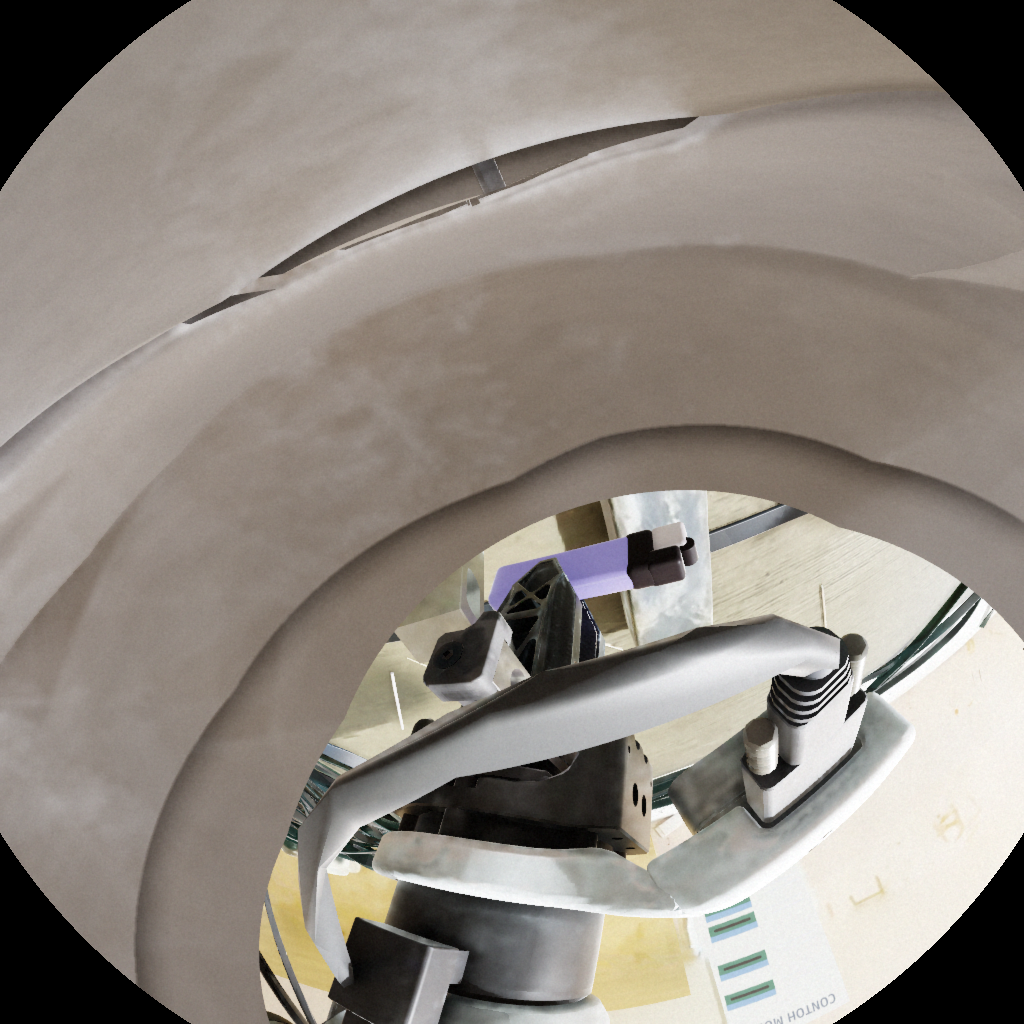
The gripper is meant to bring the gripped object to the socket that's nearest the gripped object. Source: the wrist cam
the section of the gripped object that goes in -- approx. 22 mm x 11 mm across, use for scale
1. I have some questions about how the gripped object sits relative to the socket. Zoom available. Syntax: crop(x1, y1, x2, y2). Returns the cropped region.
crop(440, 440, 680, 680)
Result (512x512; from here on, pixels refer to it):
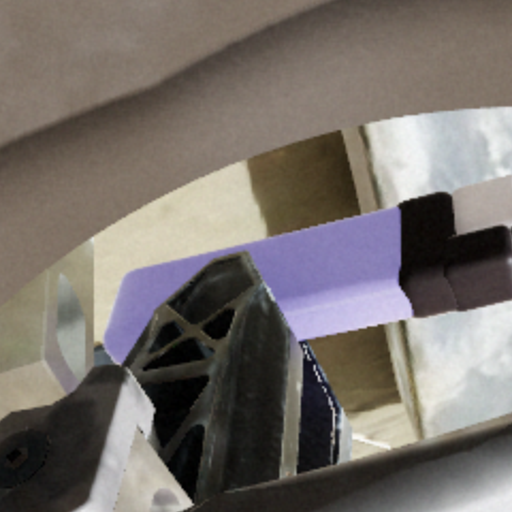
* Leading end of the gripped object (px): (117, 321)
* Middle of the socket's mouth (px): (71, 326)
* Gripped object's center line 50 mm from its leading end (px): (360, 270)
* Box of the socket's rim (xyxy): [56, 273, 85, 382]
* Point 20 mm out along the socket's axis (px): (170, 294)
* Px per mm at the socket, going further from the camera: 1.4
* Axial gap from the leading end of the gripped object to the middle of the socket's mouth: 6.6 mm
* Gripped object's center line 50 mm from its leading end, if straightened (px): (358, 238)
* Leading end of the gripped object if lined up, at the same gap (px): (103, 316)
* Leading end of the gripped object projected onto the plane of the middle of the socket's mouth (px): (87, 331)

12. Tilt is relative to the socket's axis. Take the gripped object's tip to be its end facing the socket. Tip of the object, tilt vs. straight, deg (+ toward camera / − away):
-16°

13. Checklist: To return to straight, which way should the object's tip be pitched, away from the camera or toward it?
The tip should be pitched 16° toward the camera.

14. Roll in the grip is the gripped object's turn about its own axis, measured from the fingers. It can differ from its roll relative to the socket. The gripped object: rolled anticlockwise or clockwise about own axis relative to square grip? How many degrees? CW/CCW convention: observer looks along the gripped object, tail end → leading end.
Anticlockwise, 2°

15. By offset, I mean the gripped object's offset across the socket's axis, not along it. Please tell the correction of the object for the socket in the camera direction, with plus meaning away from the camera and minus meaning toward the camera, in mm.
-9.8 mm

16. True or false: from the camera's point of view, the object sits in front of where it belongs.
False
